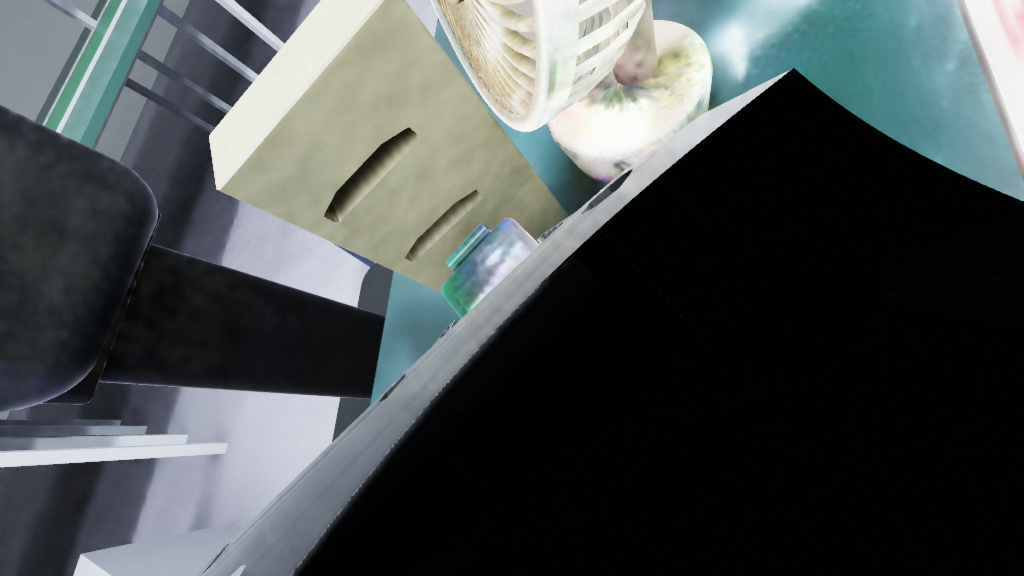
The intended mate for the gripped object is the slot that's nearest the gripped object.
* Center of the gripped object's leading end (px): x=465, y=242
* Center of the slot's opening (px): x=441, y=226
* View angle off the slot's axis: 45.4 degrees
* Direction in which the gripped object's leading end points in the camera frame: [-0.59, -0.66, 0.47]
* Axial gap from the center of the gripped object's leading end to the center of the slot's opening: 16 mm
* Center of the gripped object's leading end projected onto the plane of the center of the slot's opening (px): x=451, y=222
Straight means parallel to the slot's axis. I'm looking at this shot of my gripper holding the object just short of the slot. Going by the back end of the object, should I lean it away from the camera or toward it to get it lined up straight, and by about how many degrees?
Toward the camera, 2.8°
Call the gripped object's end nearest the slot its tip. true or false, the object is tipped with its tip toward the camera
true
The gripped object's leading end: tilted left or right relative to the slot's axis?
Left
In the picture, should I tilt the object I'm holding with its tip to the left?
No
